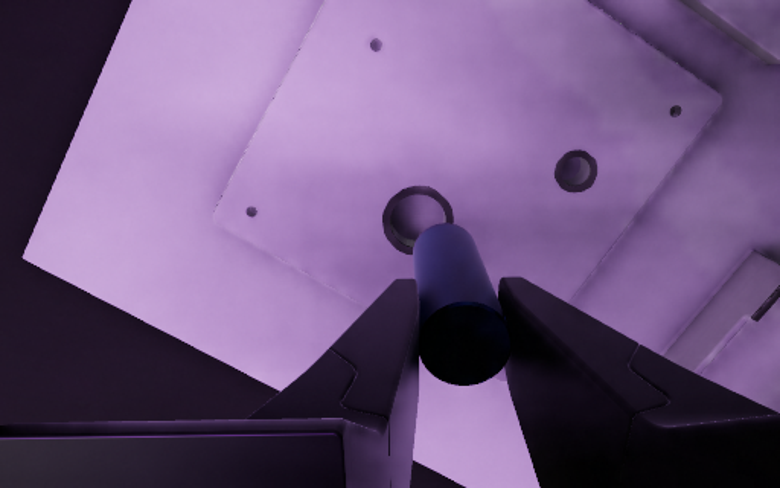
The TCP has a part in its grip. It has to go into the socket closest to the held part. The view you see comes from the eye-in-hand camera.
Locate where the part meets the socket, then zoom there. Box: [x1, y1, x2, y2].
[320, 180, 540, 400]
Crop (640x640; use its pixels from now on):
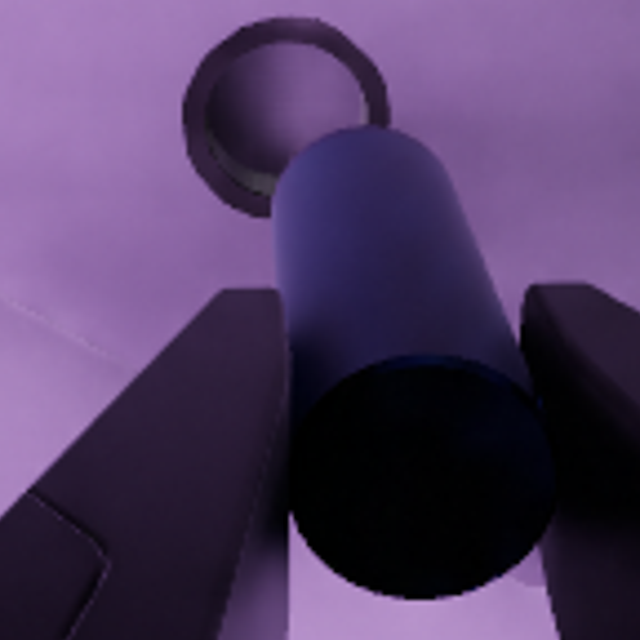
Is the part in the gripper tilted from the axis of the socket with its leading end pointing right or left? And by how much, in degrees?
0.4° right
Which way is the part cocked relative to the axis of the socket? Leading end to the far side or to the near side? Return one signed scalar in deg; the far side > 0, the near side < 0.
0.9
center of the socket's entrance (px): [286, 122]
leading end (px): [364, 213]
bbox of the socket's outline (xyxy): [204, 42, 367, 198]
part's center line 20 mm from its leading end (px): [383, 298]
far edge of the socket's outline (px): [301, 198]
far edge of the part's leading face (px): [379, 299]
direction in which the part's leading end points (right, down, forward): [0.02, -0.30, 0.95]
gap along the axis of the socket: 32.4 mm
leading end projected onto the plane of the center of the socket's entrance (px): [338, 111]
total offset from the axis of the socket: 5.6 mm
